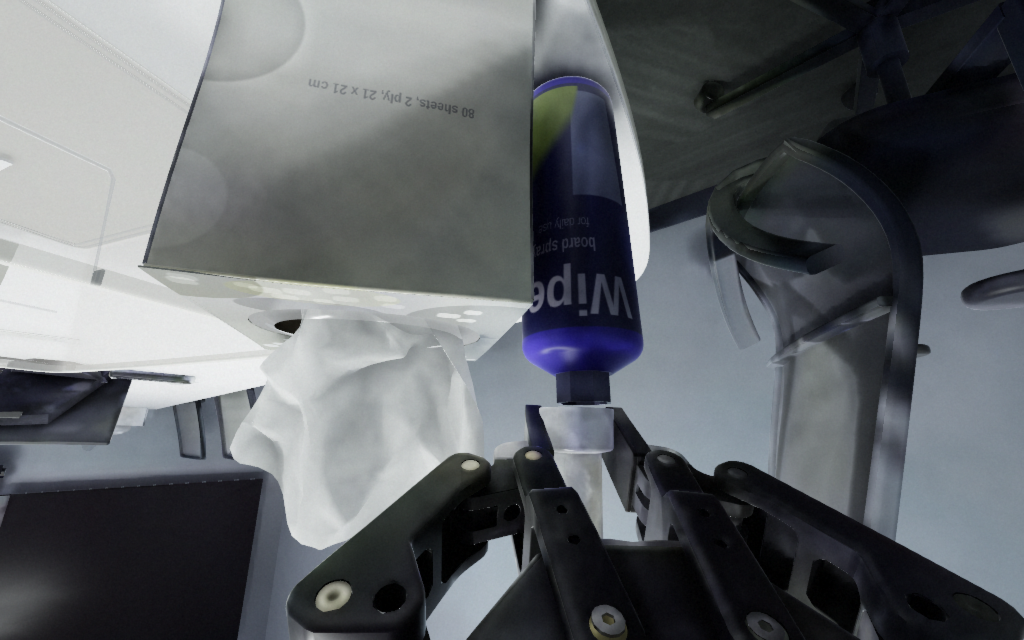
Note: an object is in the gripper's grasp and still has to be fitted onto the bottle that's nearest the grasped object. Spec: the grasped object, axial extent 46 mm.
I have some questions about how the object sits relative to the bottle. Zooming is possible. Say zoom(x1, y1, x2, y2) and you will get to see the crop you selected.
zoom(480, 370, 640, 530)
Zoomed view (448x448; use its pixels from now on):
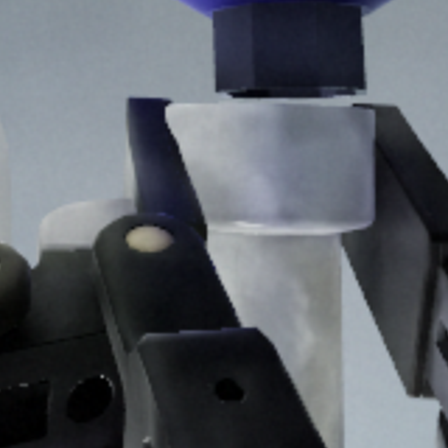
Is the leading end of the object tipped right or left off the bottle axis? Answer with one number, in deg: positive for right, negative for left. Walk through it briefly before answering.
Leading end at [268, 107]
20 mm back along its center line: [270, 259]
If it were straight, that would be at [274, 260]
The difference has a component of 3.7 px left
At about 7.54 px/mm, that's 3.7 / 7.54 = 0.5 mm
Its back end leans asin(0.5 / 20) = 1° that way, so its leading end points right
=> 1
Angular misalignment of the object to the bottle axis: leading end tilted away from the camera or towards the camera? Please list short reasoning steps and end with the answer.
If it were straight, the object would be seen about 86° from end-on
It's seen about 88° from end-on
Its back end leans 88 - 86 = 2° away from the camera, so its leading end points towards the camera
=> towards
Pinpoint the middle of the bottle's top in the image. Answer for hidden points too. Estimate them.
[291, 93]
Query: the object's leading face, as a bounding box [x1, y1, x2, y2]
[165, 103, 374, 112]
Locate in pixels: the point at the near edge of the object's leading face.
[267, 103]
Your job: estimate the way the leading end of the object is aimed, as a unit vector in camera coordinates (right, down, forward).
[0.02, -0.97, 0.24]
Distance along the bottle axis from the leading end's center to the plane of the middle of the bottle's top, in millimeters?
2.7 mm
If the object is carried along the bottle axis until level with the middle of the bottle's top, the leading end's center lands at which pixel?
[267, 87]
